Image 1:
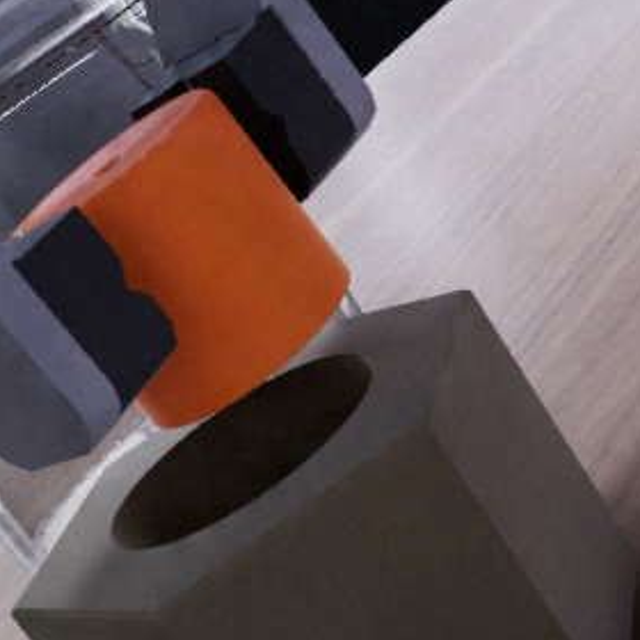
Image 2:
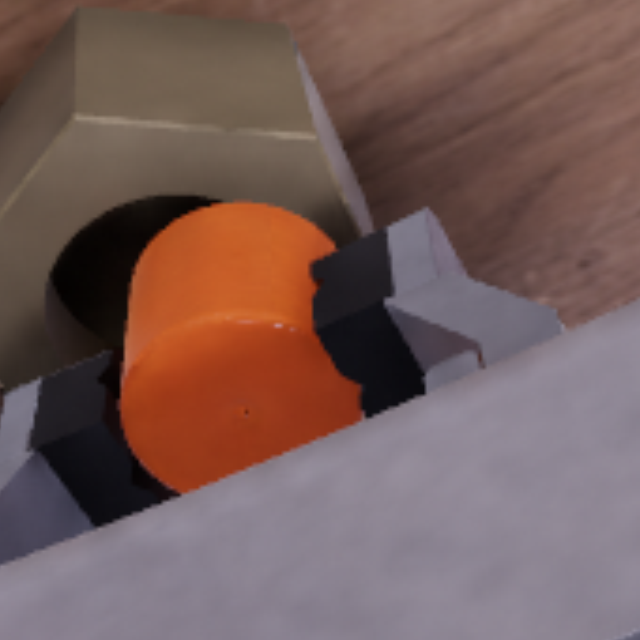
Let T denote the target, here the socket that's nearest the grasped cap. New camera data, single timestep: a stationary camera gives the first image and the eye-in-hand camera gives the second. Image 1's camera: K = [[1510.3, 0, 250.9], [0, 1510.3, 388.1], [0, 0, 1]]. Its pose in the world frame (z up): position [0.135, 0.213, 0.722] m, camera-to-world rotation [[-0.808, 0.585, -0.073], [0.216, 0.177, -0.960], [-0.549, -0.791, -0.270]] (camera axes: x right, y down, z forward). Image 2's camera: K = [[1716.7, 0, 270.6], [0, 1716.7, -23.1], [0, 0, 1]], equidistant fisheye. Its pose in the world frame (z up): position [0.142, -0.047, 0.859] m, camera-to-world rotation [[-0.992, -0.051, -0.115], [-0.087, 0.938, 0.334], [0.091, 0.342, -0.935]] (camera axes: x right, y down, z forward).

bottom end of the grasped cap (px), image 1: (249, 344)
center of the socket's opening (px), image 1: (239, 447)
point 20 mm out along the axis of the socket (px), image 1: (129, 291)
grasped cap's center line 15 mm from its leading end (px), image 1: (162, 236)
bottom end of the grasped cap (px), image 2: (241, 298)
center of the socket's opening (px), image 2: (174, 309)
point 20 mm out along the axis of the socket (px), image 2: (181, 398)
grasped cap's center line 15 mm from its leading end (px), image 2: (241, 368)
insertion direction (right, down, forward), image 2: [-0.09, -0.34, 0.94]
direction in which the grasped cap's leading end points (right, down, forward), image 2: [-0.02, -0.37, 0.93]
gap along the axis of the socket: 6.8 mm
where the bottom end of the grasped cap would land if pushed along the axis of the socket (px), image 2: (237, 270)
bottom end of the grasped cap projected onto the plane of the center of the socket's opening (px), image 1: (283, 395)

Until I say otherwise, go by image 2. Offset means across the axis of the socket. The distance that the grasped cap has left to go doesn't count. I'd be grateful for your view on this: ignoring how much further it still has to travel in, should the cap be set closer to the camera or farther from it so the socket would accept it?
farther

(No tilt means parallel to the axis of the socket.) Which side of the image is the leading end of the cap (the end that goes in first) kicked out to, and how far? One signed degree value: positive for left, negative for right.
-4°

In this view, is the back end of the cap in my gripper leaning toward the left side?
Yes

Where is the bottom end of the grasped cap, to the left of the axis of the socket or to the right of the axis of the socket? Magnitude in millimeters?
8.3 mm right

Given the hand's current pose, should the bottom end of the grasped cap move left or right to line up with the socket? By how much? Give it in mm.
8.3 mm left

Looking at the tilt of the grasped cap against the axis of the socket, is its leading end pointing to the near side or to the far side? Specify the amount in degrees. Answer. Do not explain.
1° to the near side

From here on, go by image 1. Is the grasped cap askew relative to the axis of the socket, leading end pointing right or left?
right

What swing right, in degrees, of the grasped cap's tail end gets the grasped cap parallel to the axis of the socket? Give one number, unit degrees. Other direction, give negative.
4
